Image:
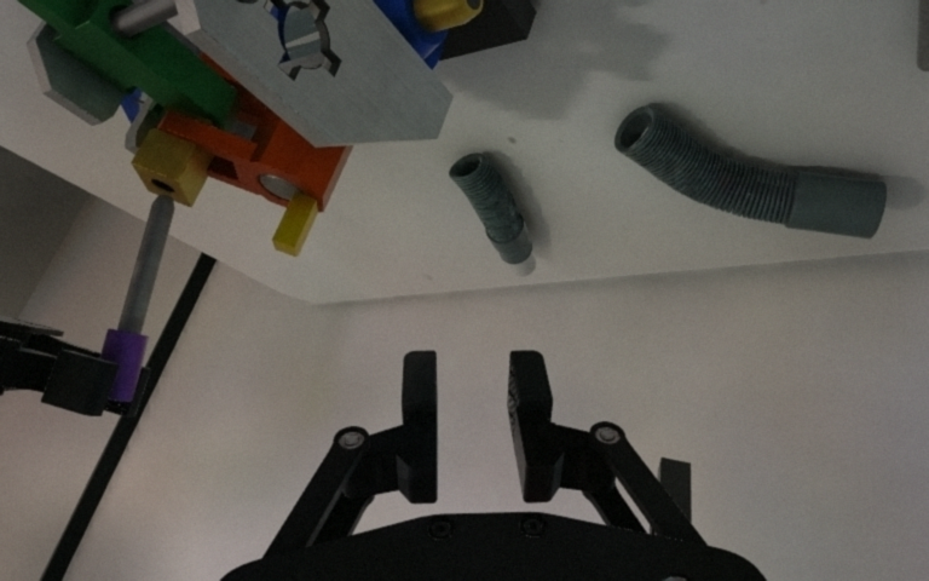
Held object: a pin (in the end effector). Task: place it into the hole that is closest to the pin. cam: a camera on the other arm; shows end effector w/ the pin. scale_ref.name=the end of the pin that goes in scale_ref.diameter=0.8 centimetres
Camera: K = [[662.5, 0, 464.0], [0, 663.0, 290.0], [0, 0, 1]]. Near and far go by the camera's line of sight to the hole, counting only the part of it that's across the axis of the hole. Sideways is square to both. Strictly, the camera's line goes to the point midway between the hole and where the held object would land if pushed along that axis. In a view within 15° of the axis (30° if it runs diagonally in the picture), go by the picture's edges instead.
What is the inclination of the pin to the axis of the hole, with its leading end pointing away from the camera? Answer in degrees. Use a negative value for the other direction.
-5
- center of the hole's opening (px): [162, 186]
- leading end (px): [166, 196]
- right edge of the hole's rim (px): [174, 192]
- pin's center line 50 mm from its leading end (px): [130, 326]
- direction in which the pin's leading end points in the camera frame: [0.18, -0.97, 0.18]
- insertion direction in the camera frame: [0.30, -0.89, 0.34]
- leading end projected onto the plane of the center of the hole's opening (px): [170, 188]
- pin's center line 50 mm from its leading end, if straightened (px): [102, 317]
